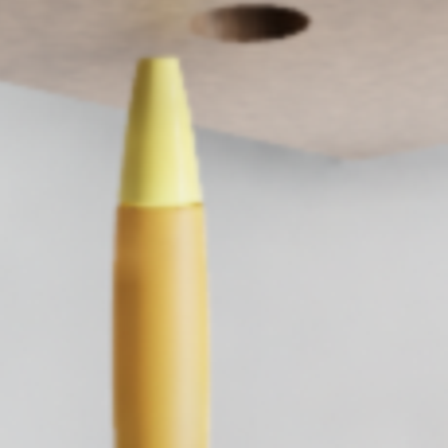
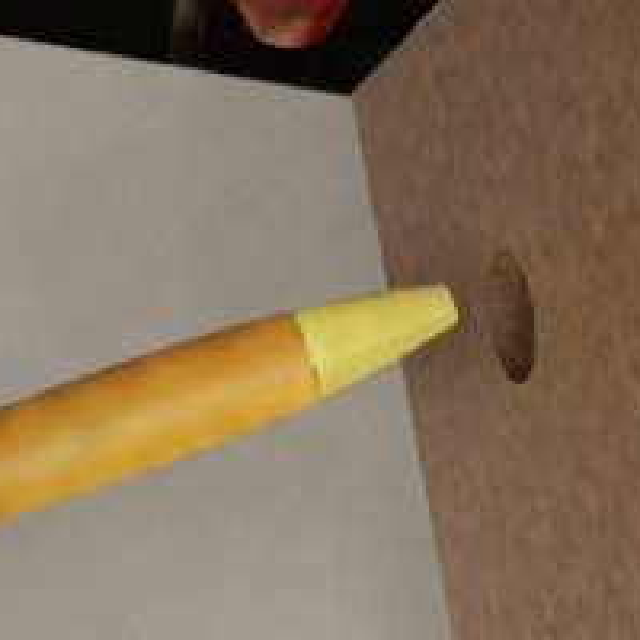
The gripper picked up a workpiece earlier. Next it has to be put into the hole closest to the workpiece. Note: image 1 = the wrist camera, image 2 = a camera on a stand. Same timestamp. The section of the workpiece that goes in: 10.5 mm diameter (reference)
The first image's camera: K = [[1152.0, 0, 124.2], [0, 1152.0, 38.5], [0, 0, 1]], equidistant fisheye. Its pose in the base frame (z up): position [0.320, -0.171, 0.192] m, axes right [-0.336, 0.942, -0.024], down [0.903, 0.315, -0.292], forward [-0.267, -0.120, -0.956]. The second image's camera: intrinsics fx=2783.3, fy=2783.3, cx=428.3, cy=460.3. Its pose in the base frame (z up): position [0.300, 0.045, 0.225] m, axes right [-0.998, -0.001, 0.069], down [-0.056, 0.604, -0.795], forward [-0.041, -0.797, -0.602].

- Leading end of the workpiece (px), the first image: (157,57)
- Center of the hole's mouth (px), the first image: (248,24)
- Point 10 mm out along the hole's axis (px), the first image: (251,118)
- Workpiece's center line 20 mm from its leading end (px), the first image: (159,244)
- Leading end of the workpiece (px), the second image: (450,302)
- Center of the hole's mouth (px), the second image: (510,316)
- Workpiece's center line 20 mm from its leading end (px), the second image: (259,371)
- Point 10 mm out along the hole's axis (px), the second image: (411,330)
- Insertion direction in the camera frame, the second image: [0.94, -0.15, 0.31]
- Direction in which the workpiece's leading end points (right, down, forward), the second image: [0.93, -0.34, 0.16]
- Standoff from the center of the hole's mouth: 2.3 mm
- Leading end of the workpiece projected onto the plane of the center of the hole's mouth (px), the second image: (472,299)
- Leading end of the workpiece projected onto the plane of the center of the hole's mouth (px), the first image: (157,37)

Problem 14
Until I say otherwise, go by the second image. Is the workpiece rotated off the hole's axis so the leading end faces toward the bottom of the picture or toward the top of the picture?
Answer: Up

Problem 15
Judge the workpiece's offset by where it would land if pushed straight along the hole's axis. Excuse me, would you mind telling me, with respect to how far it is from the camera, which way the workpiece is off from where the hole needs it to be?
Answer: Too far from the camera

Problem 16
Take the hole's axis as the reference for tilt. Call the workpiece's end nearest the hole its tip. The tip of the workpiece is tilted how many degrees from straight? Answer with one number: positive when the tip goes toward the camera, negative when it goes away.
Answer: +8.1°
